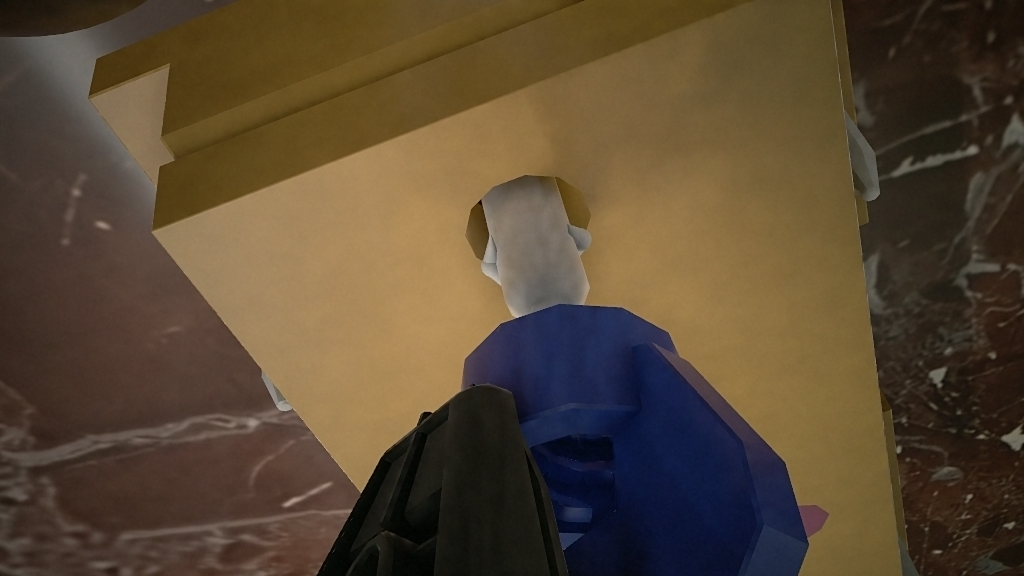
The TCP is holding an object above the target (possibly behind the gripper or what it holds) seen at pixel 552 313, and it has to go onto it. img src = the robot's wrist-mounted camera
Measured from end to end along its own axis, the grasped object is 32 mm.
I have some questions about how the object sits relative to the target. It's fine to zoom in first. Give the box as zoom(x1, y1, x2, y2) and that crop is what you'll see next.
zoom(260, 46, 790, 576)
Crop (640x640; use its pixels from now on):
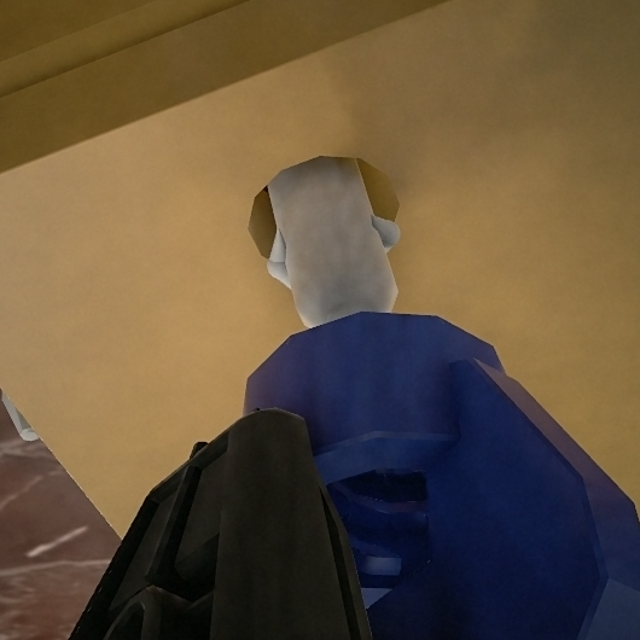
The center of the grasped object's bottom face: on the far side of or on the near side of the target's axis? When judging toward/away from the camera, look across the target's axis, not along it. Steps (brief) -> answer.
Leading end at [376, 404], target at [353, 323]
Gap along the axis ≈ 12.1 mm
Pushed straight on, it lands at [347, 299]
Its miss has a component of 24.3 px to the near side
Scale that way ≈ 8.03 px/mm
Offset = 24.3 / 8.03 = 3.0 mm
Final answer: Near side
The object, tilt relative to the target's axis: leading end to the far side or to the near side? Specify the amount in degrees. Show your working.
If it were straight, the object would be seen about 50° from end-on
It's seen about 48° from end-on
Its tail end leans 50 - 48 = 2° to the near side, so its leading end points to the far side
Final answer: 2 degrees to the far side
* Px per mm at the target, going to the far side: 7.9
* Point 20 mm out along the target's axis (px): [404, 506]
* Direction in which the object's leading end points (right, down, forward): [-0.04, -0.68, 0.73]
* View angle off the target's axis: 46 degrees
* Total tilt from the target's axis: 7 degrees
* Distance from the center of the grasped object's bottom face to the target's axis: 3.0 mm
